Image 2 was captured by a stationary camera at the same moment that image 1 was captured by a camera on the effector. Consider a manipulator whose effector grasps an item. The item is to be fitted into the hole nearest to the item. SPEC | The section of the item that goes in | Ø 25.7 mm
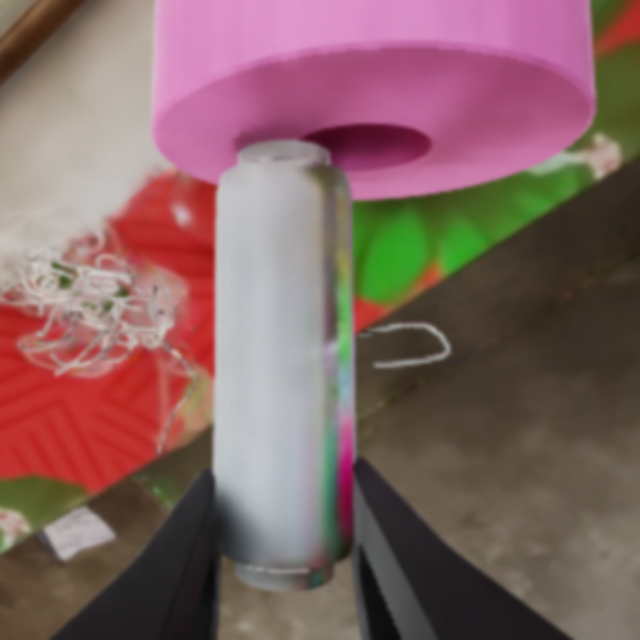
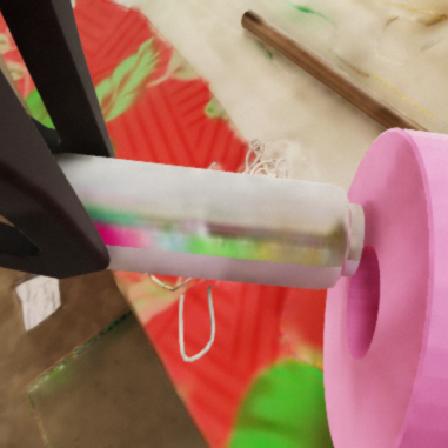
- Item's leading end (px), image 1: (283, 155)
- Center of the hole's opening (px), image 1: (359, 150)
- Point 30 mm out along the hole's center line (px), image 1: (361, 300)
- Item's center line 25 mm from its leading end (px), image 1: (284, 284)
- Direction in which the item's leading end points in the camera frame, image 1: [0.00, -0.99, 0.10]
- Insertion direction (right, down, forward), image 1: [0.01, -0.99, 0.11]
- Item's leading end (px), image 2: (354, 240)
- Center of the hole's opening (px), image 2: (361, 302)
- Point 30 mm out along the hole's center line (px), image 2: (236, 289)
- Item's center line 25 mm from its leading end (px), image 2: (253, 229)
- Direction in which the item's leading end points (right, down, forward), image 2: [0.99, 0.10, 0.11]
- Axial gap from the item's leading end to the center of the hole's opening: 2.3 mm
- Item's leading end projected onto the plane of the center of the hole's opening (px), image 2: (363, 241)
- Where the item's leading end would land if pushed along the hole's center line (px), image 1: (284, 144)
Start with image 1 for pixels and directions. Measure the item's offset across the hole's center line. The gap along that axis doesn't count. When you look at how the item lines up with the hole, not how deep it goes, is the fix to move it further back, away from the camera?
Yes
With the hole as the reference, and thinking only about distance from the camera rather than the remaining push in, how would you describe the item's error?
Closer to the camera than the target
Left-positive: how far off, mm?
14.7 mm
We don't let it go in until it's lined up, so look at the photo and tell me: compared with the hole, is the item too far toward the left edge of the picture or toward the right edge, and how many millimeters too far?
Toward the left edge, 14.7 mm
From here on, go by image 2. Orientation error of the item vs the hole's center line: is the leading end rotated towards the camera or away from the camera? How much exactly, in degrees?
0 deg
